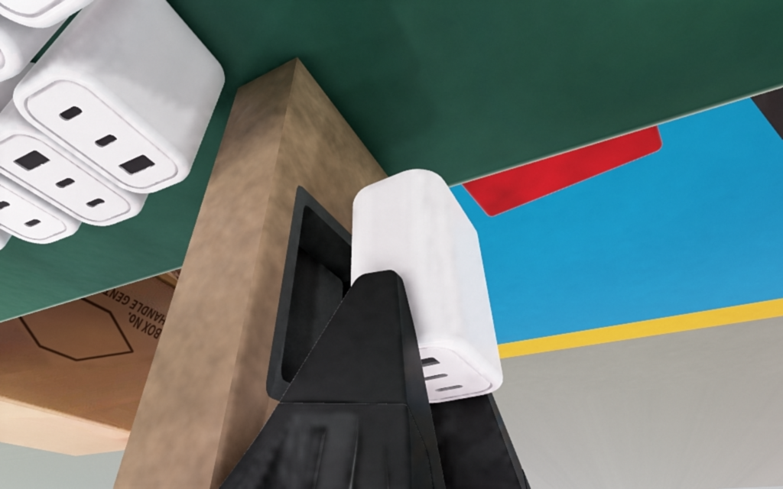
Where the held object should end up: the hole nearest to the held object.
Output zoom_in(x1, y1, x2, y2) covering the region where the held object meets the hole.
zoom_in(180, 79, 590, 489)
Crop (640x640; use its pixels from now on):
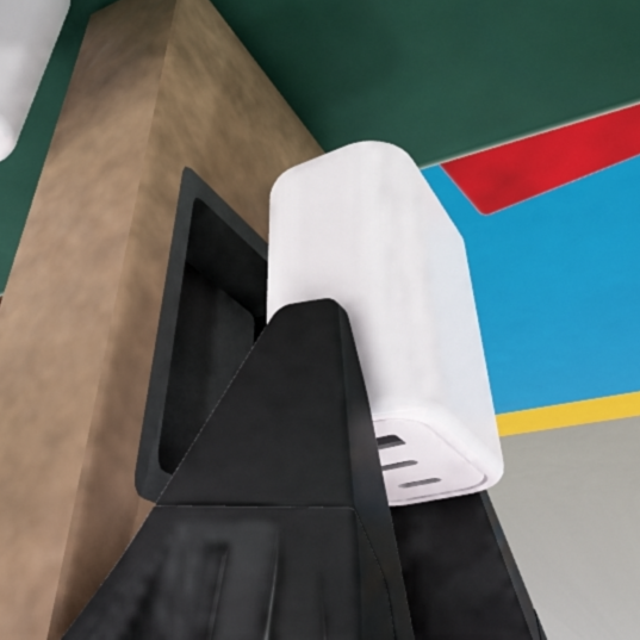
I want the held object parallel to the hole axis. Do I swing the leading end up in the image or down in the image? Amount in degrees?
Up, 2 deg
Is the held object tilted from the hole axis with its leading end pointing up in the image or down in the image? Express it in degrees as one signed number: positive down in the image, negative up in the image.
2
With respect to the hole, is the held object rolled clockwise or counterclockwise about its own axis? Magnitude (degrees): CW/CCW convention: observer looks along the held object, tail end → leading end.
0 deg
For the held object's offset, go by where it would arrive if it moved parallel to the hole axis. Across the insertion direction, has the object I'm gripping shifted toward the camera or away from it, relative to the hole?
It has shifted toward the camera.
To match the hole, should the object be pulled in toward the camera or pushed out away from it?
Pushed out
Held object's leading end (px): (311, 348)
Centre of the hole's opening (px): (251, 365)
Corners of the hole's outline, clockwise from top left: (194, 193), (309, 301), (306, 532), (155, 468)
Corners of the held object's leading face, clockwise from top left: (263, 193), (347, 280), (359, 507), (255, 452)
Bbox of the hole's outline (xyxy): [155, 193, 309, 532]
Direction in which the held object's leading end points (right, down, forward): [-0.88, 0.30, 0.37]
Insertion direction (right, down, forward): [-0.89, 0.26, 0.38]
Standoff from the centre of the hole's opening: 15 mm
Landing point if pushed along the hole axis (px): (244, 364)
